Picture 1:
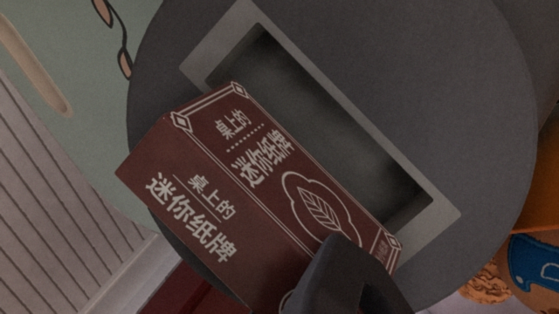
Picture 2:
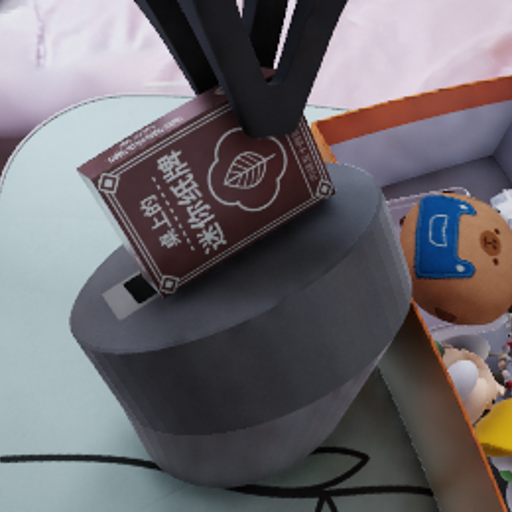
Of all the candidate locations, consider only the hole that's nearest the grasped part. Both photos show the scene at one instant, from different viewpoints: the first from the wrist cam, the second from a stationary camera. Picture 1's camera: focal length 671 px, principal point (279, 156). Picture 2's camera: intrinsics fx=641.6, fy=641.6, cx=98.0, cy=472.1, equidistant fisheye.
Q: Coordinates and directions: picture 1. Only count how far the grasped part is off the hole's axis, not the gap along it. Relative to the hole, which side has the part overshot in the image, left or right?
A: Left
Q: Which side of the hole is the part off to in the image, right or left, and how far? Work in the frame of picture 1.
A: Left, 5 mm
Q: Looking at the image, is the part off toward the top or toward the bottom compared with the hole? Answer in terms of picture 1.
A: It's off toward the bottom of the image.
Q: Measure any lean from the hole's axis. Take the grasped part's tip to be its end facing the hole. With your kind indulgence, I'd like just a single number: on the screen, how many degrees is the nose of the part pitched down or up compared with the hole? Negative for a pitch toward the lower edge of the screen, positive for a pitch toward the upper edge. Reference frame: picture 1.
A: +2.8°
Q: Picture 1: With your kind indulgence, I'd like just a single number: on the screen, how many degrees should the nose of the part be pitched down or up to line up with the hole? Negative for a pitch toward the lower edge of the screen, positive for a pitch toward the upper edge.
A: -2.8°
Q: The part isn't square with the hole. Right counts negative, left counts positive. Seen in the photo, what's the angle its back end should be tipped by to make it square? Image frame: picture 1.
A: -3.4°
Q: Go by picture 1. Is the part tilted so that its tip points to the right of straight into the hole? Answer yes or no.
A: yes
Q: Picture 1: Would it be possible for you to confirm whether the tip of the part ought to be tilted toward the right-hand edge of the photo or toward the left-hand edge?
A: It ought to be tilted toward the left-hand edge.
